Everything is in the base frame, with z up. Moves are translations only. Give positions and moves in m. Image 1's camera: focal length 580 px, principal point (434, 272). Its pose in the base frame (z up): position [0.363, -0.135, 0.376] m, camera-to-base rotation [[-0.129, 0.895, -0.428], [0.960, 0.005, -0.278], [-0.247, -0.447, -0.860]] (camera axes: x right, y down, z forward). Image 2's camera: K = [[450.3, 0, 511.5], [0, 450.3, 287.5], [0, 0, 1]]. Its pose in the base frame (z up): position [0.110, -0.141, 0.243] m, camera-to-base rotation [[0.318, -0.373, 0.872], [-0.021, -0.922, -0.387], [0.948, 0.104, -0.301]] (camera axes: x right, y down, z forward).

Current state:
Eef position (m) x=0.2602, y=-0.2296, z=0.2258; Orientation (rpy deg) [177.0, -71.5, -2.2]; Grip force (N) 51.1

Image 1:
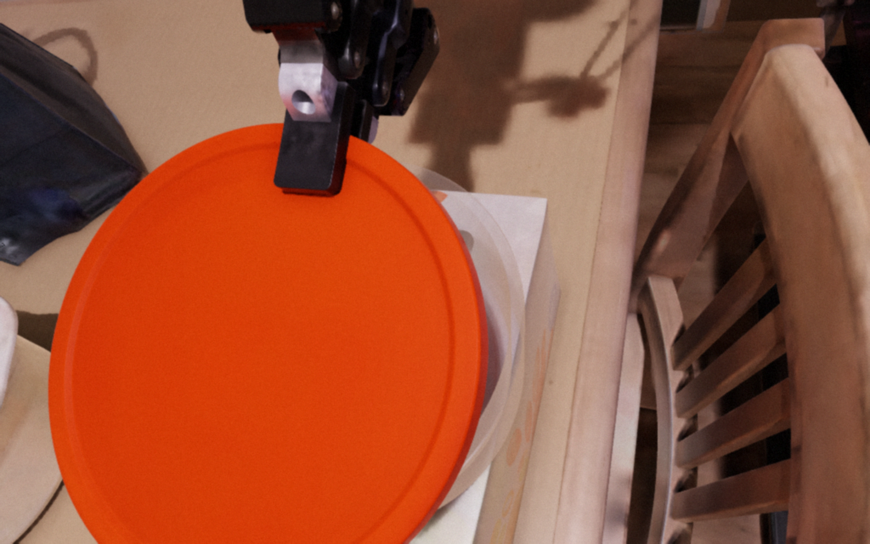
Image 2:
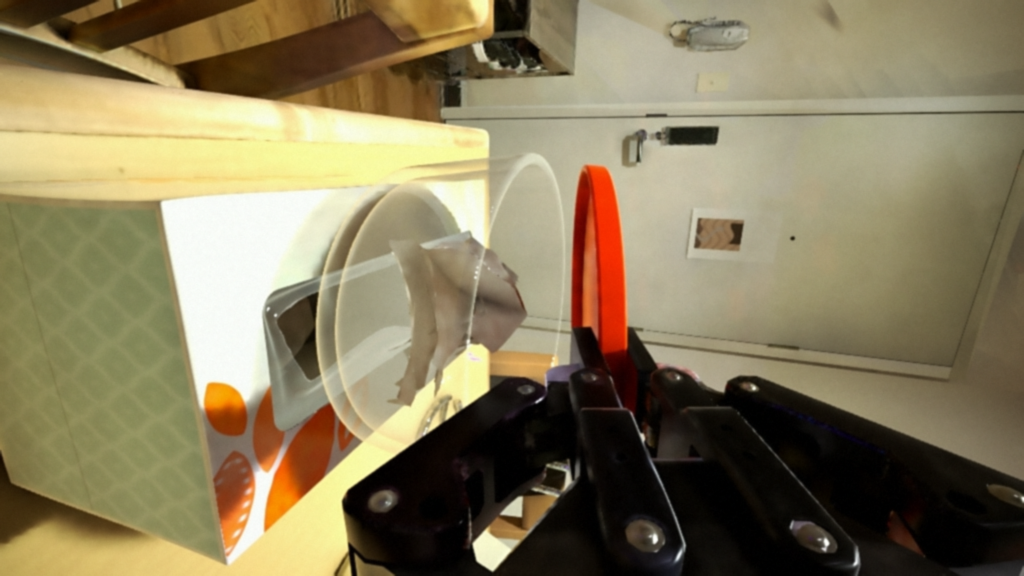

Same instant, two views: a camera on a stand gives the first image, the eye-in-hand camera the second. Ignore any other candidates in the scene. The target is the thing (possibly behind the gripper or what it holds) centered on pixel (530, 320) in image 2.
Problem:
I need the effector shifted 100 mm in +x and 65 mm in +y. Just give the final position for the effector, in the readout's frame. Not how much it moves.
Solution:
x=0.3602, y=-0.1646, z=0.2258
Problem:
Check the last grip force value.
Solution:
51.1 N
